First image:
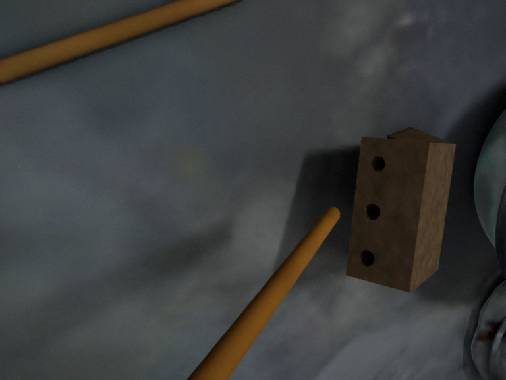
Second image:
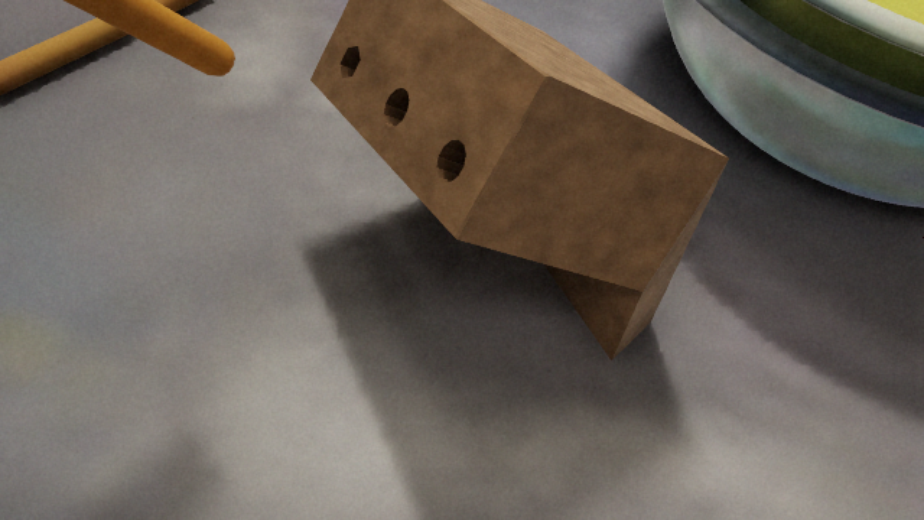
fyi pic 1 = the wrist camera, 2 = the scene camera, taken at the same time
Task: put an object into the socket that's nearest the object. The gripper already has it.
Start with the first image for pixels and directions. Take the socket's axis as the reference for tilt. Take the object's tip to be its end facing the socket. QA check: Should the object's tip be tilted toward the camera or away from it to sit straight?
The tip should be tilted 5° toward the camera.
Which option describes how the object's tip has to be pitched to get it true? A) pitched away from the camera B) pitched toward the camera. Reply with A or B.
B
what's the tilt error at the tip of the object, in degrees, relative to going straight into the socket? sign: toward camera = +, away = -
-5°
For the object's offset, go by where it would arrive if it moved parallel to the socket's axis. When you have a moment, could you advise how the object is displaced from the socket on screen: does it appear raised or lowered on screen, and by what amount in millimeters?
Raised, 4.0 mm
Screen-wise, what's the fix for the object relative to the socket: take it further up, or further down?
Take it further down on the screen.
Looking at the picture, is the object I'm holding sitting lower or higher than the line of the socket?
higher
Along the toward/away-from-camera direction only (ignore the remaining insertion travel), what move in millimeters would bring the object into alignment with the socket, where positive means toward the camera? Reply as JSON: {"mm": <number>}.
{"mm": 2.5}
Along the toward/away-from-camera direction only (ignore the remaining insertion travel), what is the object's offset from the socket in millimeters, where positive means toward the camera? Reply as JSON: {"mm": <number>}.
{"mm": -2.5}
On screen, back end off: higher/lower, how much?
Lower, 16°
